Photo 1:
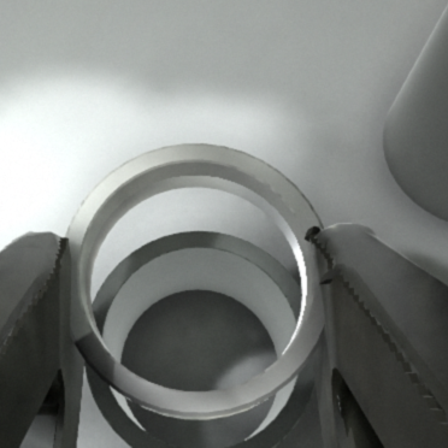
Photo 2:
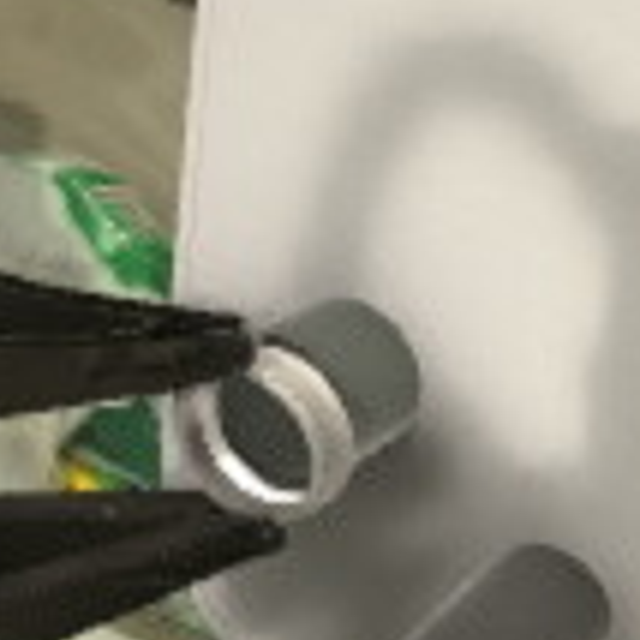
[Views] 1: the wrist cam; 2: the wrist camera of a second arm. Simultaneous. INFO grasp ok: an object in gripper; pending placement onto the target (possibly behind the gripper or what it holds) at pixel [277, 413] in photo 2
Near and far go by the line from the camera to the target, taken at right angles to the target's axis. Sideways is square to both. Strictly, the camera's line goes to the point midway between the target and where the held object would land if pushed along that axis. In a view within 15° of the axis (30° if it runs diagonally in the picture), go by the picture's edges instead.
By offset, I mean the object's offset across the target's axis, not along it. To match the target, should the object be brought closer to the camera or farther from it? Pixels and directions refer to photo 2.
Farther

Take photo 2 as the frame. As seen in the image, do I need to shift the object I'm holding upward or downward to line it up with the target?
upward

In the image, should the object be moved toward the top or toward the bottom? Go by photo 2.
Top
